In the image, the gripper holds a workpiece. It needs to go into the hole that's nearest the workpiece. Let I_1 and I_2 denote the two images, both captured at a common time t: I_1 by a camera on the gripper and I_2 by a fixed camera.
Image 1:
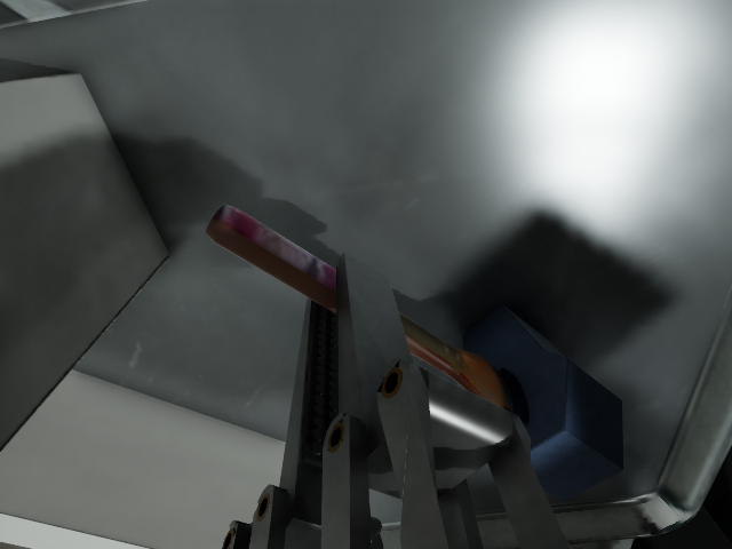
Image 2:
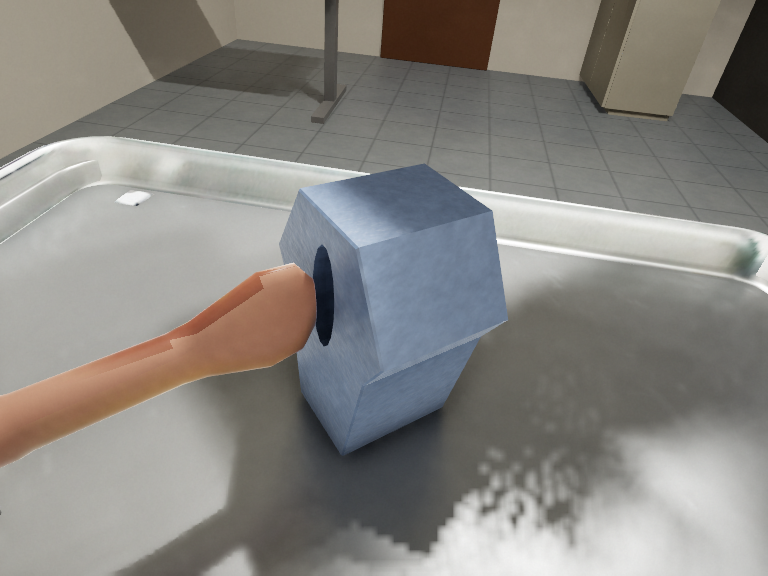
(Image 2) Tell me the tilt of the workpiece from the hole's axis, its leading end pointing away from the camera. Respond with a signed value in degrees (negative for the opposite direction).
1
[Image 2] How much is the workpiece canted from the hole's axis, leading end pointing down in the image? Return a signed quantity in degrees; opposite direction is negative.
-4
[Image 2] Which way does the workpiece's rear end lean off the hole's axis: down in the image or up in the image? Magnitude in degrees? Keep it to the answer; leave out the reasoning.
4 degrees down
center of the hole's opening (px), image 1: (511, 397)
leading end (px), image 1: (506, 394)
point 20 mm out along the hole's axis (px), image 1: (482, 377)
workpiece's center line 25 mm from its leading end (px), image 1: (465, 370)
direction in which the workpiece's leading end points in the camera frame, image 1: [0.81, 0.51, 0.28]
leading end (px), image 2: (313, 302)
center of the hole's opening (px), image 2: (323, 299)
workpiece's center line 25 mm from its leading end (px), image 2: (226, 338)
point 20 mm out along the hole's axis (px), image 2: (253, 321)
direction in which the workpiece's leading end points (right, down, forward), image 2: [0.80, -0.34, 0.49]
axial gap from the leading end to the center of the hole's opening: 3.0 mm
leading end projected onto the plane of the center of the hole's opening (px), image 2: (323, 299)
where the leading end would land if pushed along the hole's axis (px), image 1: (511, 397)
